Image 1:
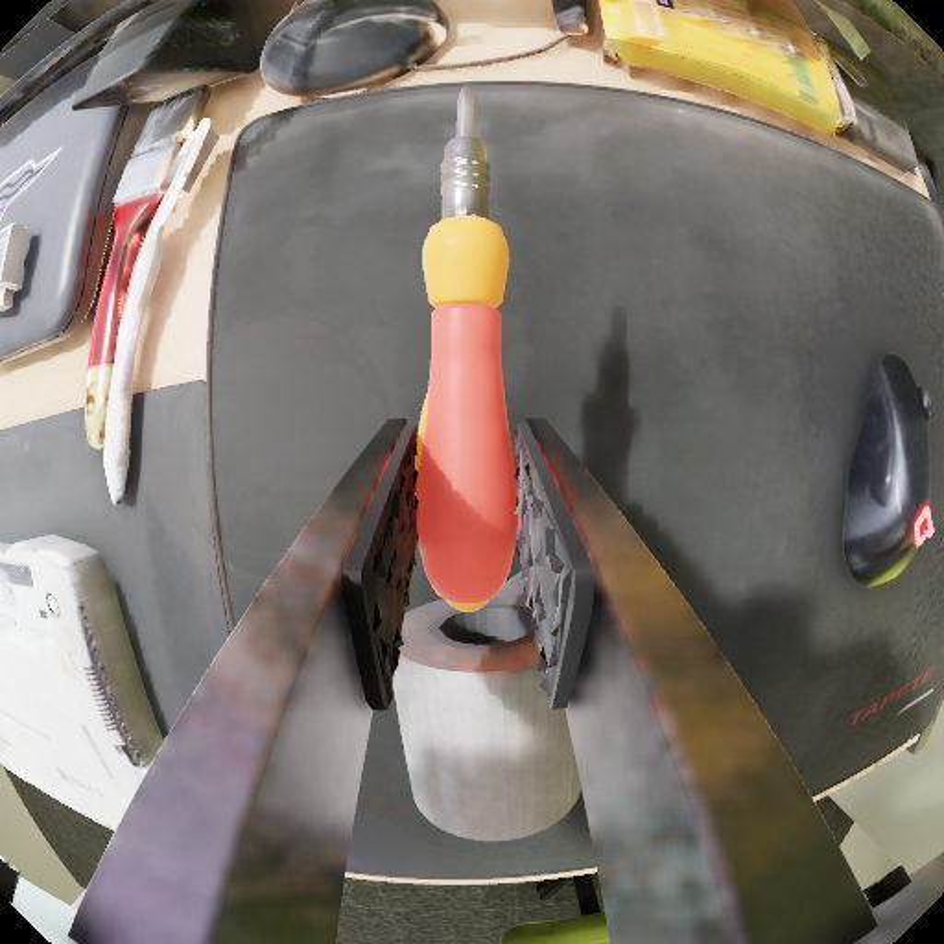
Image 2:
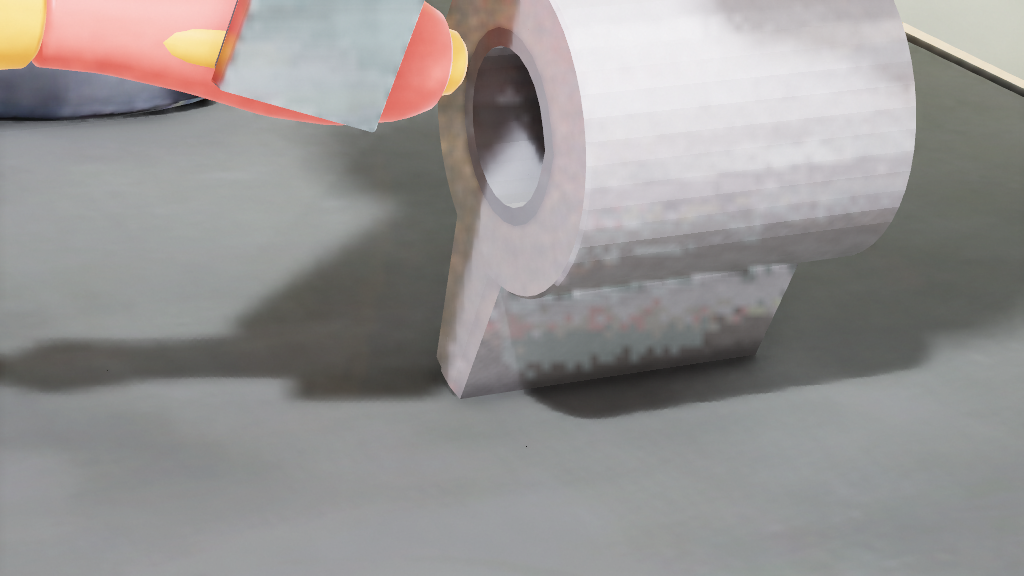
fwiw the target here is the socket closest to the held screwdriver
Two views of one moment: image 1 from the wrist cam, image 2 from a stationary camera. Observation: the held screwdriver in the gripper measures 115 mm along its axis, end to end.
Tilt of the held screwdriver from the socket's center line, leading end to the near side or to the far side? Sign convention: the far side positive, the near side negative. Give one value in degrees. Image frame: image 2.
0

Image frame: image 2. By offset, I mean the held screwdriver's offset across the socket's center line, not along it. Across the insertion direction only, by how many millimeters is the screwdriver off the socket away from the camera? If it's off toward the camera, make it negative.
-8 mm

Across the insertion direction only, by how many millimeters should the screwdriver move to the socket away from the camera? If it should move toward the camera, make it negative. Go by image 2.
+8 mm
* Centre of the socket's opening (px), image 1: (487, 624)
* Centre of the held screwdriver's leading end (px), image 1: (467, 606)
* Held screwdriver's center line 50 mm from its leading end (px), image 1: (466, 374)
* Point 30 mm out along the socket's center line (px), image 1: (479, 508)
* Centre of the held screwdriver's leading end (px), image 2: (463, 64)
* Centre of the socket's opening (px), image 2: (508, 127)
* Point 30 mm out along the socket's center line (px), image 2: (318, 148)
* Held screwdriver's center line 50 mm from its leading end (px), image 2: (127, 27)
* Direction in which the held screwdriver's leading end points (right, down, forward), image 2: [0.90, 0.07, 0.42]
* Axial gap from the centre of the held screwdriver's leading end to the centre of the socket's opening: 10 mm
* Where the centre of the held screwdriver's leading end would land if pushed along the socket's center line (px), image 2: (523, 58)
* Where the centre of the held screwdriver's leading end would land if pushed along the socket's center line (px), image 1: (470, 645)

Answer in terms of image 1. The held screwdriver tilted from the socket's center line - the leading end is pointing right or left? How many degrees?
Left, 3°

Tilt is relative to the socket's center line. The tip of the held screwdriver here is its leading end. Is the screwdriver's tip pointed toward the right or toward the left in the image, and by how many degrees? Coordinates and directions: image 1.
Toward the left, 3°
